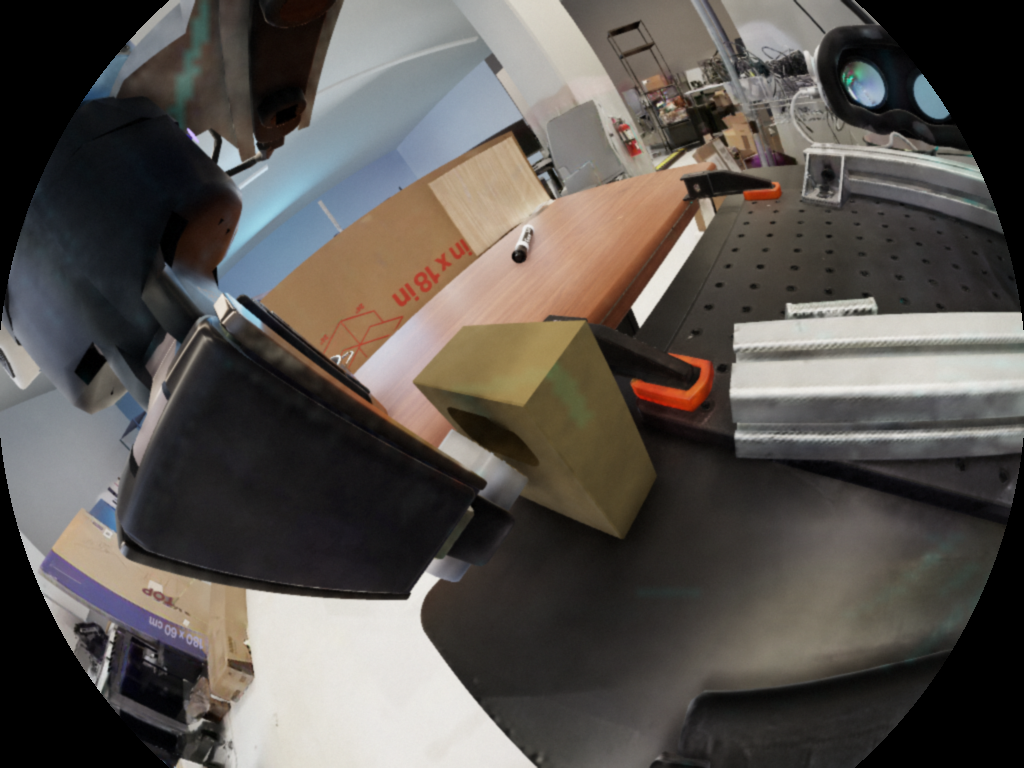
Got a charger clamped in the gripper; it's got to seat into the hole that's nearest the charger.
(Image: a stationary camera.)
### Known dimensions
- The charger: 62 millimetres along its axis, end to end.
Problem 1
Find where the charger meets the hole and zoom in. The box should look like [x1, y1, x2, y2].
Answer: [410, 360, 600, 550]
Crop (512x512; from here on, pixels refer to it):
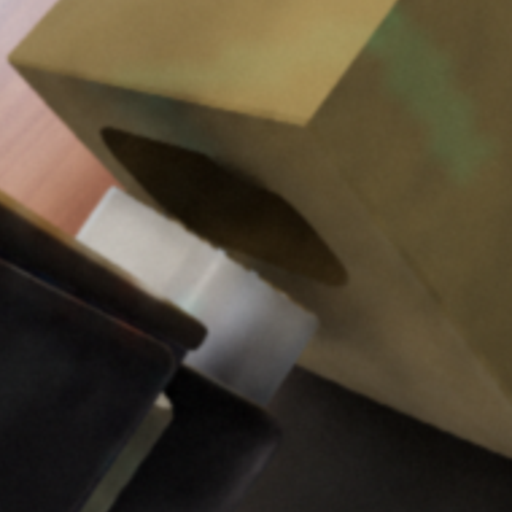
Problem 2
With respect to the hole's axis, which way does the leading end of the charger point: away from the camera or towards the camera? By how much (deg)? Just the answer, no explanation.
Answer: Towards, 11°
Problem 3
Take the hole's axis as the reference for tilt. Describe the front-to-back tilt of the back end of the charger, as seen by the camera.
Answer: Leaning away from the camera
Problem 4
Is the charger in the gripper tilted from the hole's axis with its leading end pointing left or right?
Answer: Left
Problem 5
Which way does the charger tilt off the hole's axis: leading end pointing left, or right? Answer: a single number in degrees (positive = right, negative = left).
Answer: -3
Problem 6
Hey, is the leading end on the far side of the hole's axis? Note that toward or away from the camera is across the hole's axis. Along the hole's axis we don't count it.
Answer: Yes
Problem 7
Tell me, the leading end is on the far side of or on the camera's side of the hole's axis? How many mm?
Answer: Far side, 5.0 mm
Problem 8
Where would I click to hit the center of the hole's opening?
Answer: (216, 205)
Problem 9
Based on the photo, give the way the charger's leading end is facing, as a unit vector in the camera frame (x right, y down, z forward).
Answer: [0.55, -0.80, 0.23]
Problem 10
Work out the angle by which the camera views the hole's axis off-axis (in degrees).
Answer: 75°
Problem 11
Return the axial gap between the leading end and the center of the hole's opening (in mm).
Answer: 4.3 mm
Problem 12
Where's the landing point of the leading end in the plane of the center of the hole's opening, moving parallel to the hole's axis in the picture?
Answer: (229, 226)
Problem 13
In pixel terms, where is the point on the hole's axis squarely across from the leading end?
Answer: (198, 229)
